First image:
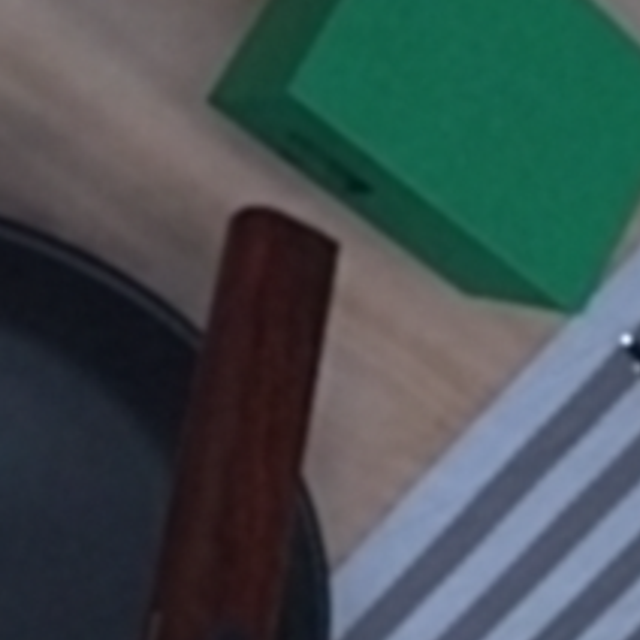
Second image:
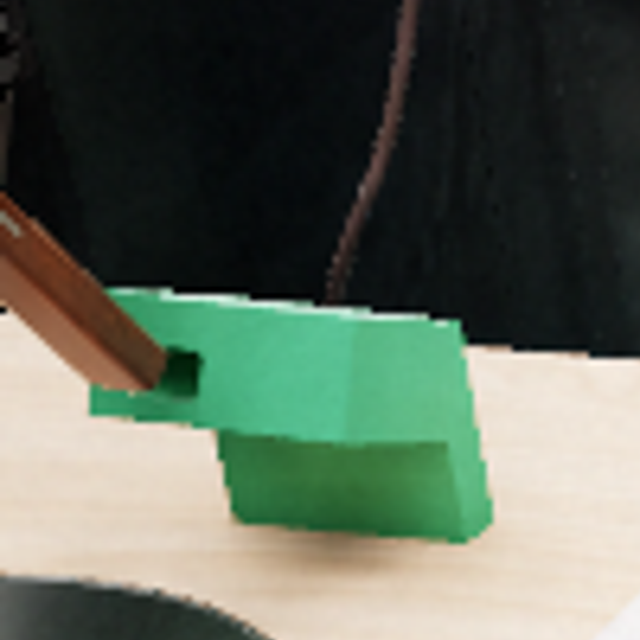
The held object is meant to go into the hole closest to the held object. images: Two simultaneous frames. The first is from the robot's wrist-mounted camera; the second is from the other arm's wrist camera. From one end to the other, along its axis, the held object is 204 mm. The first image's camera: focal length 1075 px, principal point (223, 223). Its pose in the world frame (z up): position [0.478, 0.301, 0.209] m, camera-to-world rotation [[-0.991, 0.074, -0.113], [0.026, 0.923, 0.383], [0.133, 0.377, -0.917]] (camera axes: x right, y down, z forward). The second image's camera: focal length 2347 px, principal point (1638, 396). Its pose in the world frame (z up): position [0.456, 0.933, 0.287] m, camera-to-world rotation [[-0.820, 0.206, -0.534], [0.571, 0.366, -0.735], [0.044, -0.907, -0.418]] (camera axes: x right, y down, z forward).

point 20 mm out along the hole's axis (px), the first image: (254, 273)
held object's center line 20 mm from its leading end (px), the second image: (80, 326)
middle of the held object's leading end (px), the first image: (282, 228)
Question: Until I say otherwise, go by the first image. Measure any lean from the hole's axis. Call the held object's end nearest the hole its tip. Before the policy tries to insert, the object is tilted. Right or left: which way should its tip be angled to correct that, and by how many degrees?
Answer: Right, 16 degrees
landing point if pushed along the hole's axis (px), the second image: (163, 370)
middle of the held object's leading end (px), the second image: (125, 370)
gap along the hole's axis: 12.0 mm
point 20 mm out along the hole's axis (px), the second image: (99, 371)
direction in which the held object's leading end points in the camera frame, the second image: [-0.09, 0.45, 0.89]
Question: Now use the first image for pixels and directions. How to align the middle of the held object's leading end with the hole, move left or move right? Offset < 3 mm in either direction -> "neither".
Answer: neither
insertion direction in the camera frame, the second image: [0.06, 0.00, 1.00]
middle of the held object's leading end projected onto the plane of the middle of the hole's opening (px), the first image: (321, 162)
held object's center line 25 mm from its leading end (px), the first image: (254, 377)
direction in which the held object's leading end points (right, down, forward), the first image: [0.18, -0.82, 0.55]
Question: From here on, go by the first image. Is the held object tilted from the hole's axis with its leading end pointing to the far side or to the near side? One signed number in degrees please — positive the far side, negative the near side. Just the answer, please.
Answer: 23
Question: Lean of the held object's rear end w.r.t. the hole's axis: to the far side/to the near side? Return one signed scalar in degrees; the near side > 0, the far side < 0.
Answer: 23
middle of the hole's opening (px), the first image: (320, 162)
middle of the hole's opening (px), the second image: (163, 372)
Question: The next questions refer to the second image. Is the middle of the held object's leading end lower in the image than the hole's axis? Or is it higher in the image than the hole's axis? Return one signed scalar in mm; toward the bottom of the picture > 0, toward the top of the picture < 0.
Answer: -0.5
